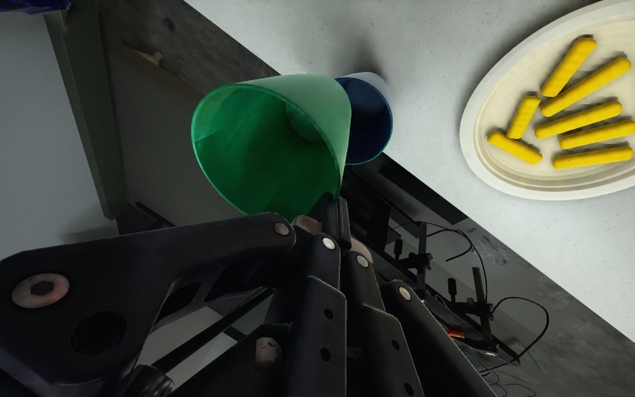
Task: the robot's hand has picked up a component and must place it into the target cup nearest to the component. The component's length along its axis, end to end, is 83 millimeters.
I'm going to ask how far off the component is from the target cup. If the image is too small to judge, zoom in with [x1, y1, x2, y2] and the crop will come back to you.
[210, 0, 460, 250]
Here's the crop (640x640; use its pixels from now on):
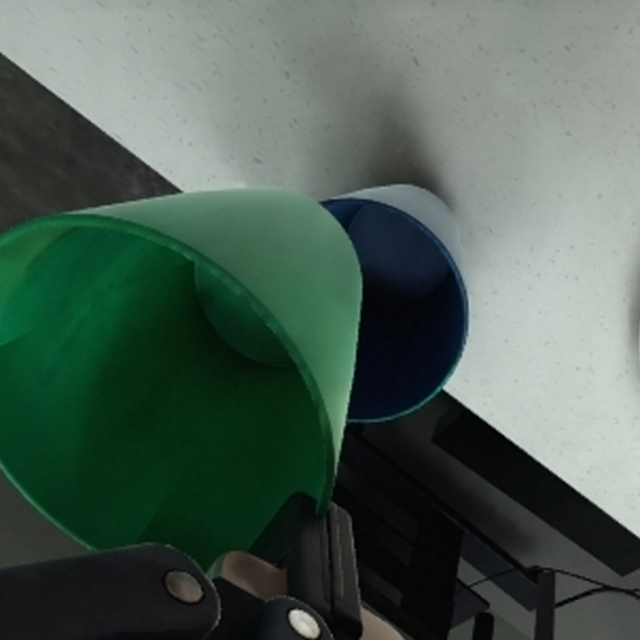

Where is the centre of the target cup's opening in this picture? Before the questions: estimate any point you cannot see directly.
[349, 323]

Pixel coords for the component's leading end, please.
[274, 284]

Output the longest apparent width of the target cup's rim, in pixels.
223

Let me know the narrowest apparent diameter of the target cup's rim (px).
207

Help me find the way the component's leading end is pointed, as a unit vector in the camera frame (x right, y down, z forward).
[0.32, -0.61, 0.72]

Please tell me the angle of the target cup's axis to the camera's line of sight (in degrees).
27

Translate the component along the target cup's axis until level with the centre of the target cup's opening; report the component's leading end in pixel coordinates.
[310, 248]

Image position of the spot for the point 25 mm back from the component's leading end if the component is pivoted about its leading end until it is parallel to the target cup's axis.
[240, 318]

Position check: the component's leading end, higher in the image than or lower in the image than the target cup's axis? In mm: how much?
23.3 mm higher

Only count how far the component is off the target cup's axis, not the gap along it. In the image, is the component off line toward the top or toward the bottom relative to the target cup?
Toward the top

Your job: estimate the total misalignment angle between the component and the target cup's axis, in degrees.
2
